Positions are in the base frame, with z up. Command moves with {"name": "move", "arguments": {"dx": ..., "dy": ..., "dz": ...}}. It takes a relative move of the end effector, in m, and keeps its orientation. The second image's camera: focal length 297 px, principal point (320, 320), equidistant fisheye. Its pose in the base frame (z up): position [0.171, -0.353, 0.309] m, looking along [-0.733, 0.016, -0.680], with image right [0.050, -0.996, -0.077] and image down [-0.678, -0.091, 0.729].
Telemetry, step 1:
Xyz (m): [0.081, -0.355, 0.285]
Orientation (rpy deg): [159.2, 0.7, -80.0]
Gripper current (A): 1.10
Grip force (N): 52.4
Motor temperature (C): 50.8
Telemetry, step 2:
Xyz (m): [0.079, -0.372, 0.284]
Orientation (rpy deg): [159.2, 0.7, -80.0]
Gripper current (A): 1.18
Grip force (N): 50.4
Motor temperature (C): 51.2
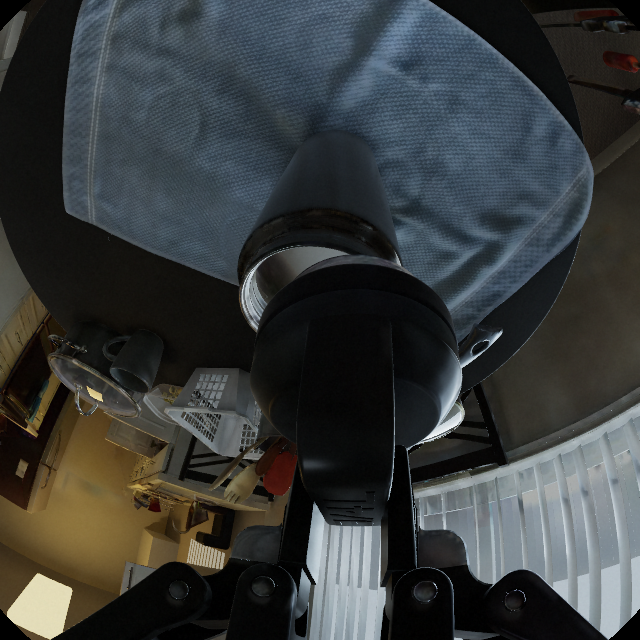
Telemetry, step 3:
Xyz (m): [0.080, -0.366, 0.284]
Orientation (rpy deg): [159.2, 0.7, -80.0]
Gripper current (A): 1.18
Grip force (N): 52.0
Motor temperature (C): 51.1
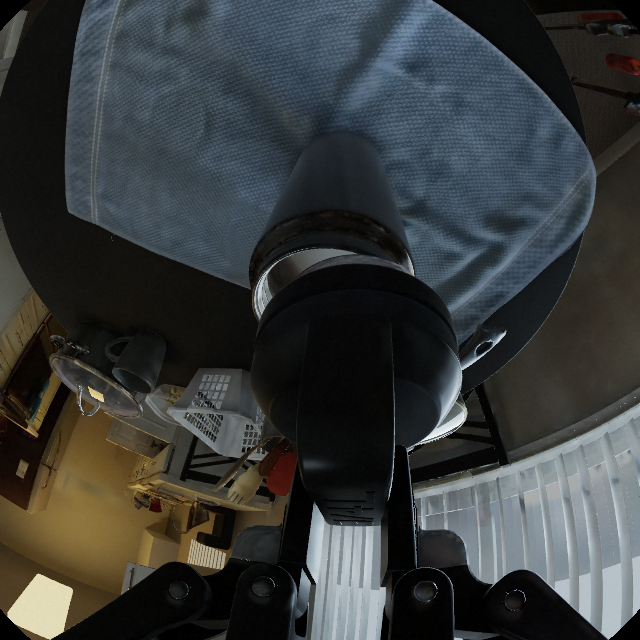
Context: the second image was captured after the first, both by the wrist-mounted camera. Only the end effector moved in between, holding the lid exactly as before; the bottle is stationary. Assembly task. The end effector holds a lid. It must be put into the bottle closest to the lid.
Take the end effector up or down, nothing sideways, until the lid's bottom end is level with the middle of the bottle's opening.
{"name": "move", "arguments": {"dx": 0.000, "dy": 0.000, "dz": -0.006}}
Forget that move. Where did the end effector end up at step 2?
[0.079, -0.372, 0.284]
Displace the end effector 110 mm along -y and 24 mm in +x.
{"name": "move", "arguments": {"dx": 0.024, "dy": -0.110, "dz": 0.000}}
